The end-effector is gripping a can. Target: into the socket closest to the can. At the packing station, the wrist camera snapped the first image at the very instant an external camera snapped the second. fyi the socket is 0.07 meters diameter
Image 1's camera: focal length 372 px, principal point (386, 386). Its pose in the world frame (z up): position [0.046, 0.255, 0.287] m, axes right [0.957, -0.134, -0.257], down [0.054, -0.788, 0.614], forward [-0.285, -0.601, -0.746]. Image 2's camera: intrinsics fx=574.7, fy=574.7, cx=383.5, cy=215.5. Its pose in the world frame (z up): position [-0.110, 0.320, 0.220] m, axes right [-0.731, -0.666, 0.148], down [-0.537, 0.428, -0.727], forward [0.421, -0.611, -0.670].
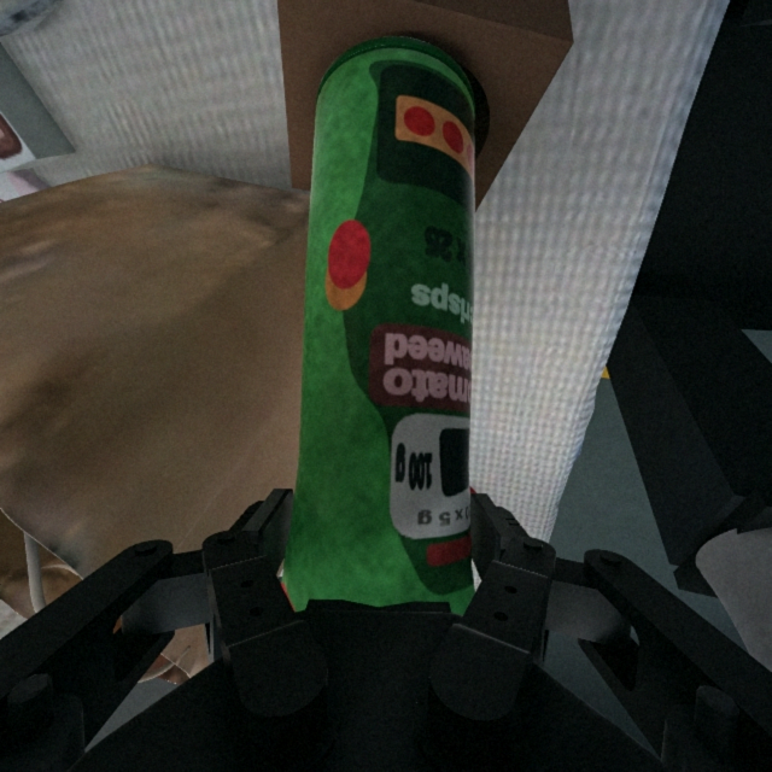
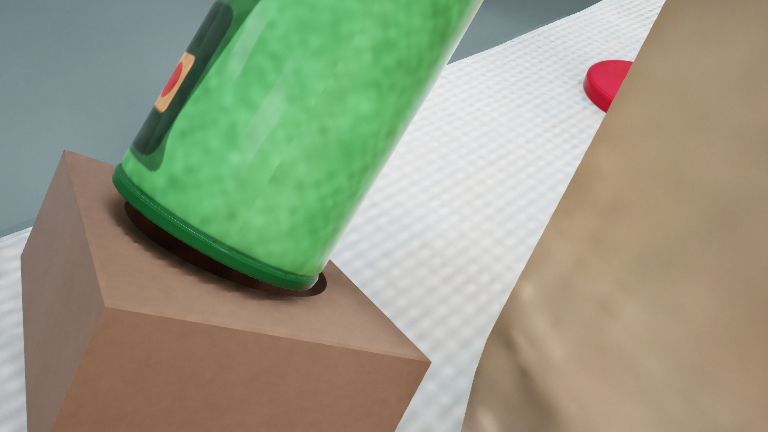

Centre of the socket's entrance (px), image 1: (413, 133)
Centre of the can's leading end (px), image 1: (395, 116)
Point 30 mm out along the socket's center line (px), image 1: (411, 185)
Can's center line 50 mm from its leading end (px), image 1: (391, 223)
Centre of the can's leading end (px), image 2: (217, 230)
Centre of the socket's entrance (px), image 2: (231, 241)
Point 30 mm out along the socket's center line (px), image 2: (269, 159)
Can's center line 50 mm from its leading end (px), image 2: (304, 88)
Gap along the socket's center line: 5.6 mm
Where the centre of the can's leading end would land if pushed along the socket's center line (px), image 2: (210, 247)
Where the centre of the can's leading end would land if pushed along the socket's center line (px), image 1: (395, 106)
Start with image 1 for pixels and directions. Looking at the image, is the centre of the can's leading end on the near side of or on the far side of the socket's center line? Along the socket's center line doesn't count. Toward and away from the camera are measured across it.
Near side
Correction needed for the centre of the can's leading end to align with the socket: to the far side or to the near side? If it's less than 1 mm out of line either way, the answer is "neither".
Far side
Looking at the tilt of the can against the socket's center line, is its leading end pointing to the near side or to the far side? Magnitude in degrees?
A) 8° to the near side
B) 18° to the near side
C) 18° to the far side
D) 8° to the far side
A
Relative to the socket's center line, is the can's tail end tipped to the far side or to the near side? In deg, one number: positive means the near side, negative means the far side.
-8
